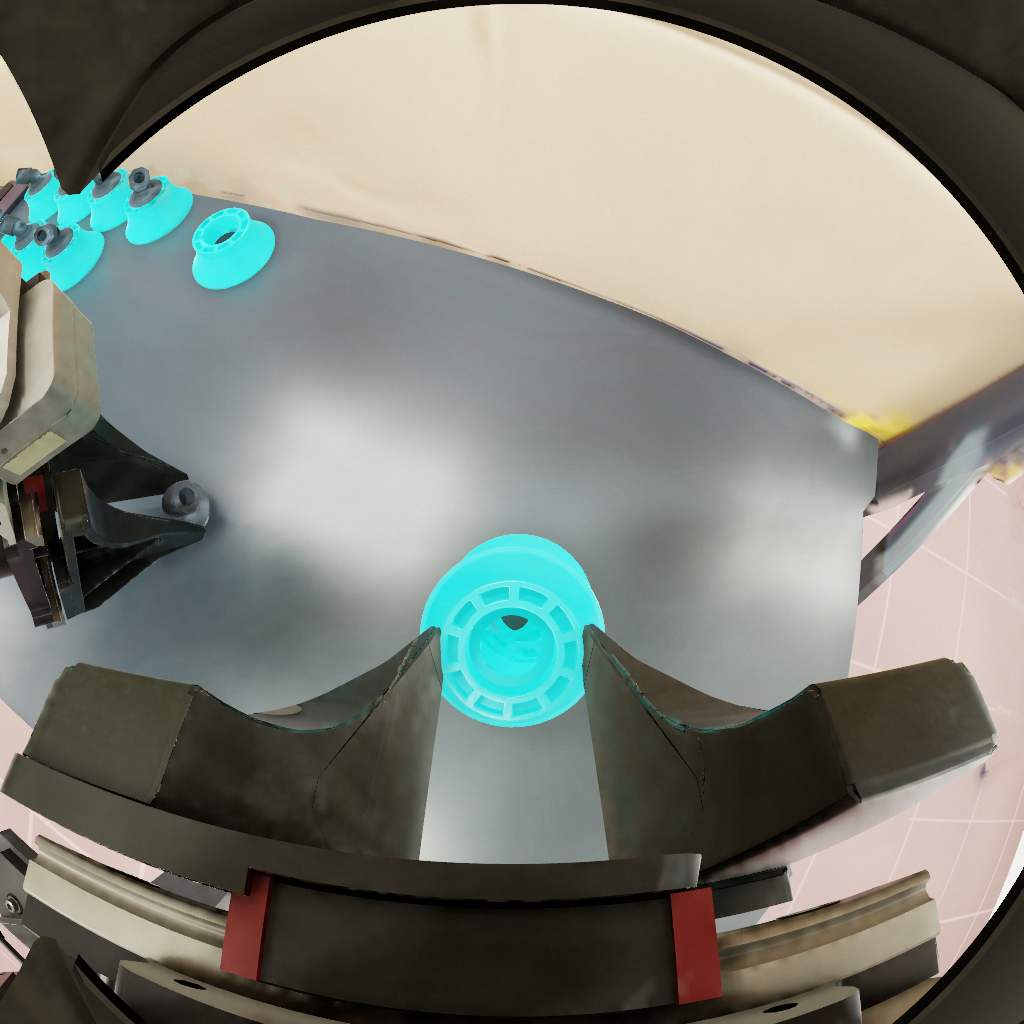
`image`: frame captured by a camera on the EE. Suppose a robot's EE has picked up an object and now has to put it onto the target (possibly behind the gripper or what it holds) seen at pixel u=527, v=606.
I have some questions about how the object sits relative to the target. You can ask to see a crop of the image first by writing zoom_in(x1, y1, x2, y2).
zoom_in(340, 440, 680, 780)
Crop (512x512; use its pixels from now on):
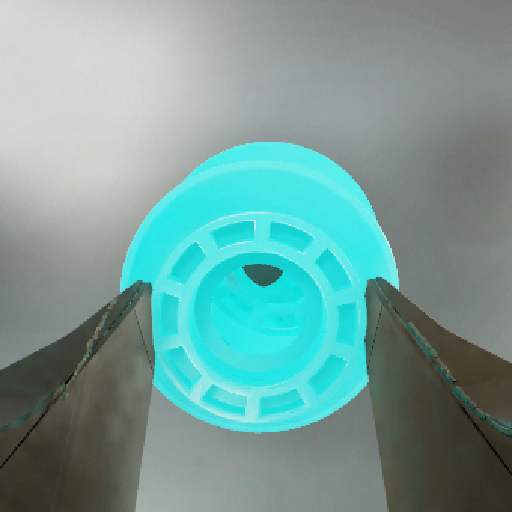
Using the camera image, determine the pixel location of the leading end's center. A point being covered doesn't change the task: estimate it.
(259, 299)
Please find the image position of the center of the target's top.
(282, 251)
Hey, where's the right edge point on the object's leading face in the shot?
(398, 299)
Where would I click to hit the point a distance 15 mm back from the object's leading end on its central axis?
(258, 311)
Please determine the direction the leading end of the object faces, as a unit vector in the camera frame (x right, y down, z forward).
[0.02, 0.09, 1.00]
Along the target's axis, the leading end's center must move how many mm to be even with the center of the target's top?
Hard to tell when looking along the axis: probably 0 to 16 mm. A side view would help.
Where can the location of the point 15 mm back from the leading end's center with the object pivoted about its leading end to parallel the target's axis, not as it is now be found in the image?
(266, 301)
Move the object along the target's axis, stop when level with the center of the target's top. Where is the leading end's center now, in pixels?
(254, 297)
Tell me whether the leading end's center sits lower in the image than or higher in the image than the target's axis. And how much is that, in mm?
11.3 mm lower
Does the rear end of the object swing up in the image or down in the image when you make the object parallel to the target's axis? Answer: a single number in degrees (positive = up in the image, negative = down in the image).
8
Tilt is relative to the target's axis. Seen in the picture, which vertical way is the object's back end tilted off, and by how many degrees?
Down, 8°
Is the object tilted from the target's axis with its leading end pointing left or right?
right
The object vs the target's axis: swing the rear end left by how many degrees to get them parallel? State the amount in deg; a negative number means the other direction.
-7
